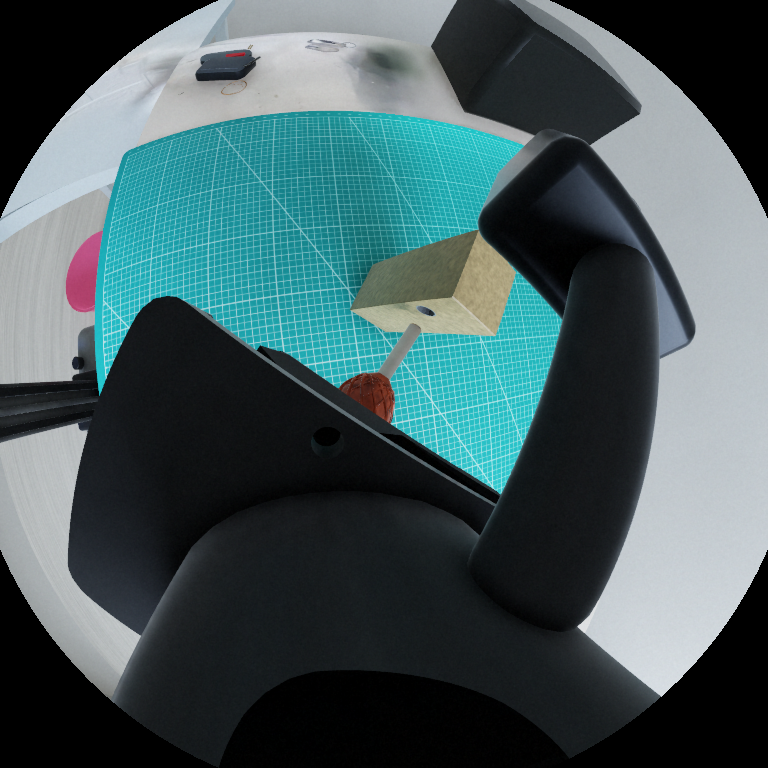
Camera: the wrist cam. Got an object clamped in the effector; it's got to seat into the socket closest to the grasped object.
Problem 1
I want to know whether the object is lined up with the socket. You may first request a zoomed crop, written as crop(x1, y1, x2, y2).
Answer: crop(360, 290, 470, 400)
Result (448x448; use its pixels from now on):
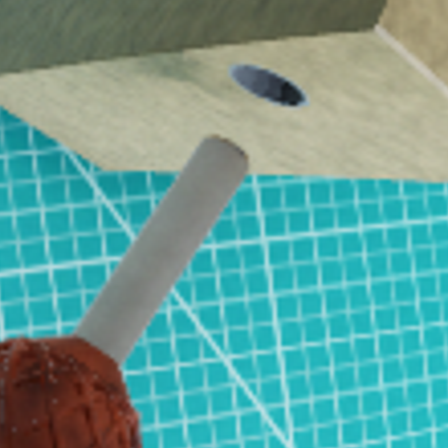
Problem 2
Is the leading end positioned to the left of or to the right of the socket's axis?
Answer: Left
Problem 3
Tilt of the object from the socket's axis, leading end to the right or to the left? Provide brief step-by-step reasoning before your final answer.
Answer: Leading end at (230, 148)
30 mm back along its center line: (88, 362)
If it were straight, that would be at (126, 384)
The difference has a component of 43.2 px to the left
At about 8.94 px/mm, that's 43.2 / 8.94 = 4.8 mm
Its back end leans asin(4.8 / 30) = 9° that way, so its leading end points to the right
Final answer: Right
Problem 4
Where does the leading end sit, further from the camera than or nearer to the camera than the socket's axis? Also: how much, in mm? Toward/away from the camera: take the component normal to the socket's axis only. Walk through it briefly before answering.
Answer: Leading end at (230, 148), socket at (268, 86)
Gap along the axis ≈ 7.7 mm
Pushed straight in, it lands at (254, 92)
Its miss has a component of 11.0 px further from the camera
Scale that way ≈ 2.98 px/mm
Offset = 11.0 / 2.98 = 3.7 mm
Final answer: 3.7 mm further
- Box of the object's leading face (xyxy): [206, 130, 254, 165]
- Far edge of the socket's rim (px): (262, 98)
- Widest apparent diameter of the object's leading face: 56 px
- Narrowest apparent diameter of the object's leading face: 18 px
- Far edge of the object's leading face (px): (226, 156)
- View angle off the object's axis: 71 deg
